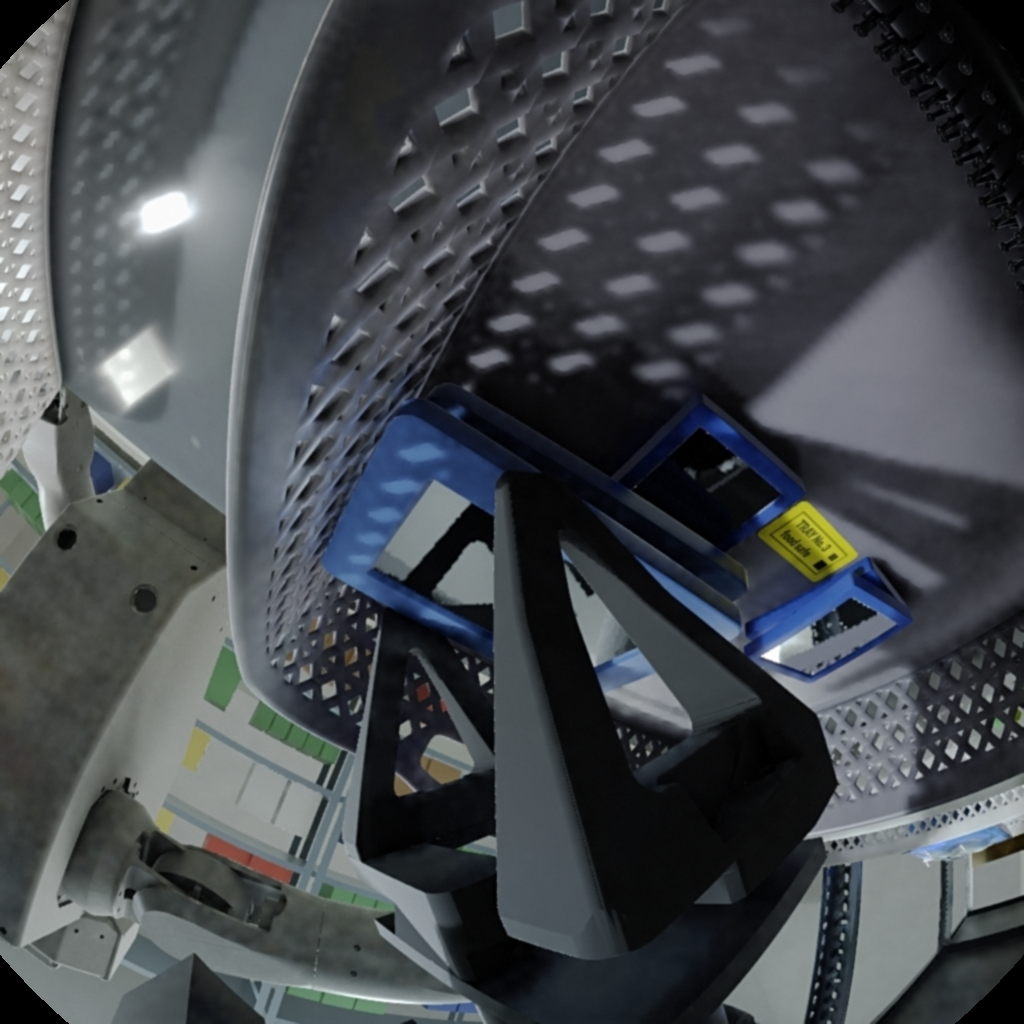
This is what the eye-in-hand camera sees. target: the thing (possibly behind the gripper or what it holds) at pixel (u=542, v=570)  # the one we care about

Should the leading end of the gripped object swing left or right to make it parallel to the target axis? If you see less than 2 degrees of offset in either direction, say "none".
none

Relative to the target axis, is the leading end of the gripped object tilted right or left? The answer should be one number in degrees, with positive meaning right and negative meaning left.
-1

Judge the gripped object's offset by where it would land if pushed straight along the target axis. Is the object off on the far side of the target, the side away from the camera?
No

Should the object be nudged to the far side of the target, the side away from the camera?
Yes

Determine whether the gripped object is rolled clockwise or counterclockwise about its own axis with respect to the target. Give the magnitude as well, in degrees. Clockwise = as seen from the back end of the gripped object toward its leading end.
clockwise, 4 degrees

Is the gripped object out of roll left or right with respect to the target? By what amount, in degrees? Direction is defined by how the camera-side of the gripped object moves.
right, 4 degrees

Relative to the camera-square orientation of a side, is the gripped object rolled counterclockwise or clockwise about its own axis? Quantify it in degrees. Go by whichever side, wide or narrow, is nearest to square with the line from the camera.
clockwise, 26 degrees
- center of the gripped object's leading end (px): [524, 584]
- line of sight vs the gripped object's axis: 54 degrees
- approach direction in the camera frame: [0.23, -0.69, 0.69]
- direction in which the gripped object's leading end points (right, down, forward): [0.21, -0.69, 0.69]
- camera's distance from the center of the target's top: 14.0 cm
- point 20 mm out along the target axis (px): [528, 626]
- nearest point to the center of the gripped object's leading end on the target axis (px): [536, 595]
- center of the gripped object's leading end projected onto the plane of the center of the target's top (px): [531, 559]
